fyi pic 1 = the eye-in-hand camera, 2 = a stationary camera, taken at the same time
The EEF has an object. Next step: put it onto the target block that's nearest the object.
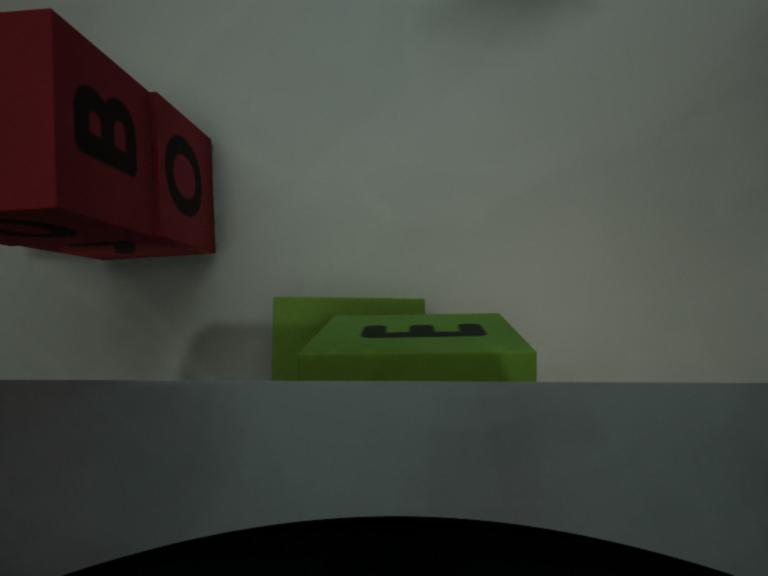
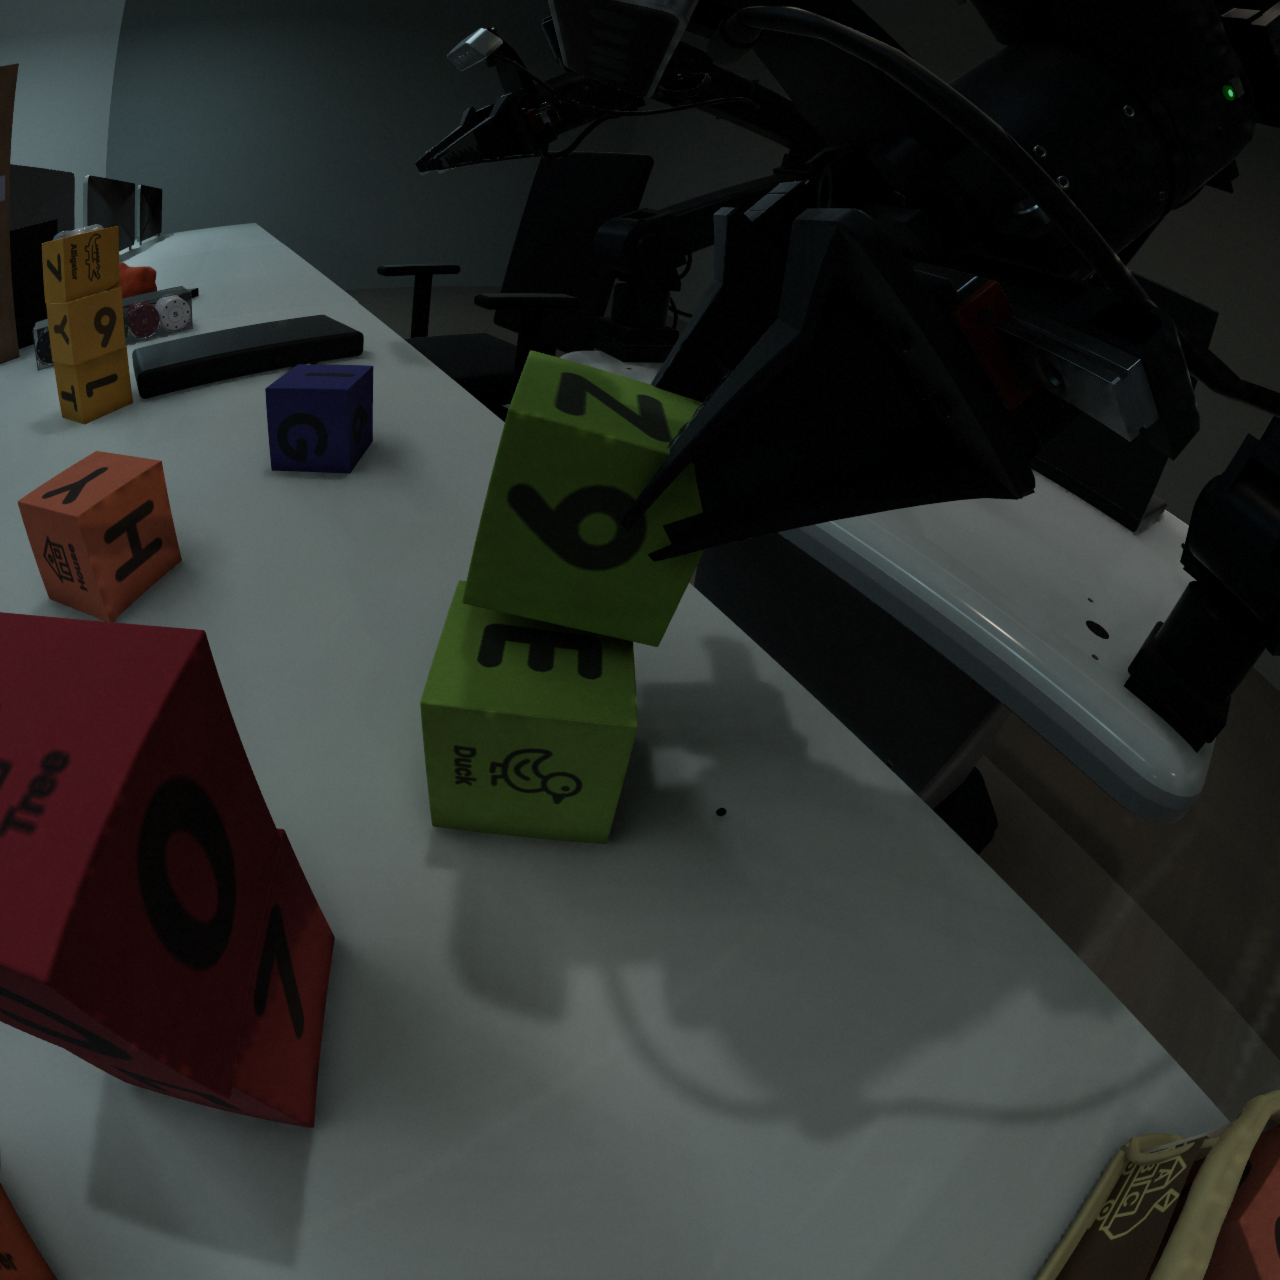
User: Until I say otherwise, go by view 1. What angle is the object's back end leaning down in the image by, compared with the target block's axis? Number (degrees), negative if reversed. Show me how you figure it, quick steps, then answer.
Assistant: Leading end at [417, 394]
10 mm back along its center line: [417, 405]
If it were straight, that would be at [418, 400]
The difference has a component of 5.5 px down in the image
At about 3.55 px/mm, that's 5.5 / 3.55 = 1.5 mm
Its back end leans asin(1.5 / 10) = 9° that way, so its leading end points up in the image
Answer: 9
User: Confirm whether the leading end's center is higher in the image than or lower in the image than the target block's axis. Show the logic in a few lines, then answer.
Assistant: Leading end at [417, 394], target block at [347, 373]
Gap along the axis ≈ 8.7 mm
Pushed straight on, it lands at [417, 390]
Its miss has a component of 16.2 px down in the image
Scale that way ≈ 3.14 px/mm
Offset = 16.2 / 3.14 = 5.2 mm
Answer: lower
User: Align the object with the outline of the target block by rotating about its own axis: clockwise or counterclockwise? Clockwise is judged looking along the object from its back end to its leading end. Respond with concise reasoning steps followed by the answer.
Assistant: Across its leading end, its midline runs from [336, 395] to [500, 394]
Matched to the target block, that would run from [336, 391] to [499, 397]
So it's rolled about 2° counterclockwise
Answer: clockwise
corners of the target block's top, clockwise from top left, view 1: [273, 294], [426, 298], [423, 454], [268, 449]
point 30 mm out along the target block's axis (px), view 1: [334, 386]
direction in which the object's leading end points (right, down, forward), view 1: [0.06, -0.11, 0.99]
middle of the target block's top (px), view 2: [537, 644]
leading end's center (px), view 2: [564, 569]
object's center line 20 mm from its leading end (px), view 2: [585, 506]
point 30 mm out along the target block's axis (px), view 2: [548, 540]
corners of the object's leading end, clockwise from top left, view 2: [487, 505], [643, 544], [658, 648], [461, 604]
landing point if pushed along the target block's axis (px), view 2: [561, 595]
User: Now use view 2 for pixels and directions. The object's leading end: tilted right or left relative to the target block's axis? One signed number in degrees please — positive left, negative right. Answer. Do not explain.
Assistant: 9
